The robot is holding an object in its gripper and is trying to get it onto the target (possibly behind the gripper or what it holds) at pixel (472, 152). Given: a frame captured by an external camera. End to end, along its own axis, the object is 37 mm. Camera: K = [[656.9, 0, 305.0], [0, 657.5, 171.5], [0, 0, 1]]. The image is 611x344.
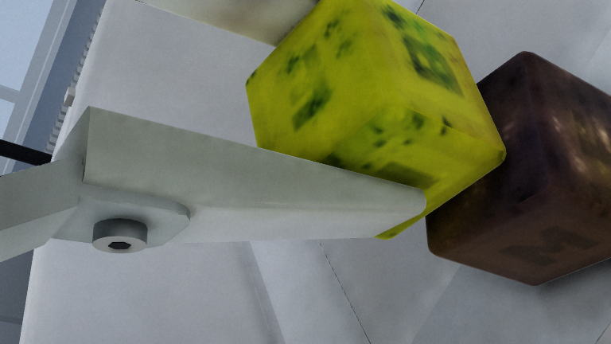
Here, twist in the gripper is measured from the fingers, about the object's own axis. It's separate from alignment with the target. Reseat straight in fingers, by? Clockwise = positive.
+12°
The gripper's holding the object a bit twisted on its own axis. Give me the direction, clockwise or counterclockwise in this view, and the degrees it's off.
Counterclockwise, 12°
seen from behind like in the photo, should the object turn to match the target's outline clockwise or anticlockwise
clockwise
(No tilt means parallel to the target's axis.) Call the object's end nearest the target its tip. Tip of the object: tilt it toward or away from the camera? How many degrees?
Toward, 11°
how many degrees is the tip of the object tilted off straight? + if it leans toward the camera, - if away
-11°
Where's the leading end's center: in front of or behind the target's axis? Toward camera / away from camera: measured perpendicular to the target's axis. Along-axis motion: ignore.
behind
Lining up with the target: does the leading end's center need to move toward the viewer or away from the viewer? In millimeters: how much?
11.9 mm toward
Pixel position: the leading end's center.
[423, 140]
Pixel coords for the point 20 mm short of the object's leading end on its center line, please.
[362, 115]
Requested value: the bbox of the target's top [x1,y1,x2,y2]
[413, 45, 551, 253]
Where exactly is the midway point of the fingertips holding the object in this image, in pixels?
[387, 126]
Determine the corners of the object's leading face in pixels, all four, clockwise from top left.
[353, 125], [456, 36], [514, 159], [389, 244]
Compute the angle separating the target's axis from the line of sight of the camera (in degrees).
50
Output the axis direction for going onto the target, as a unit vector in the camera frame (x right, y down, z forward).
[0.84, 0.29, 0.45]
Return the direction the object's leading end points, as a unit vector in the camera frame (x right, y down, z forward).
[0.75, 0.24, 0.61]
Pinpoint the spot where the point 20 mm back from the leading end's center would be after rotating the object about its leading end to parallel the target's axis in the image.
[353, 111]
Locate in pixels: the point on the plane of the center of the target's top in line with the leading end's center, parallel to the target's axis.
[438, 146]
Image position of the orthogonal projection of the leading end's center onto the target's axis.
[456, 145]
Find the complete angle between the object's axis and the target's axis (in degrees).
11
